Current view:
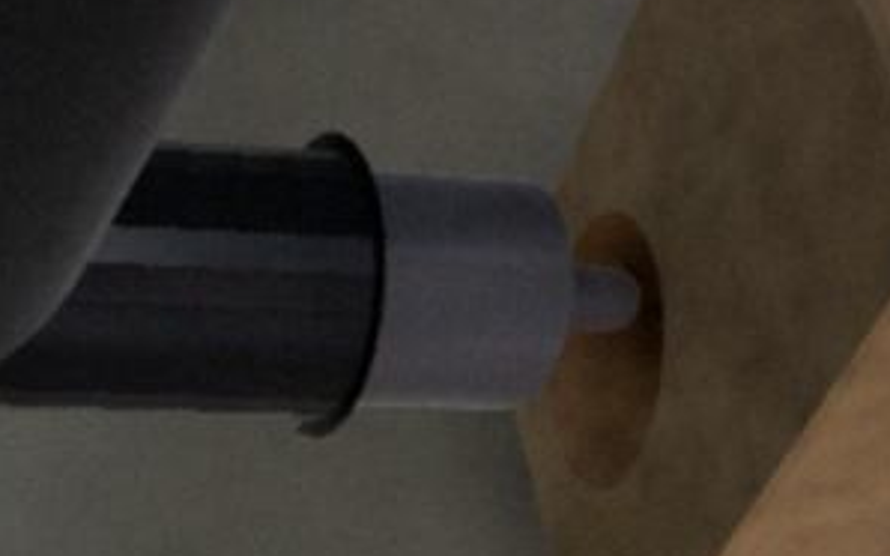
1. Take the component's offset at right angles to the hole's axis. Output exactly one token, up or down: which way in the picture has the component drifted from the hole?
up

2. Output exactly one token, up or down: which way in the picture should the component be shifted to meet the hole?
down

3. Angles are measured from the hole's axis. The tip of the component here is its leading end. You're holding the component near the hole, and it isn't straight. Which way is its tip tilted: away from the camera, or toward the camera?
away

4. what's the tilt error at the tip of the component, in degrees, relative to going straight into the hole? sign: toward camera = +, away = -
-8°

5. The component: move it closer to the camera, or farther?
Farther

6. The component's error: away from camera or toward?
Toward the camera.
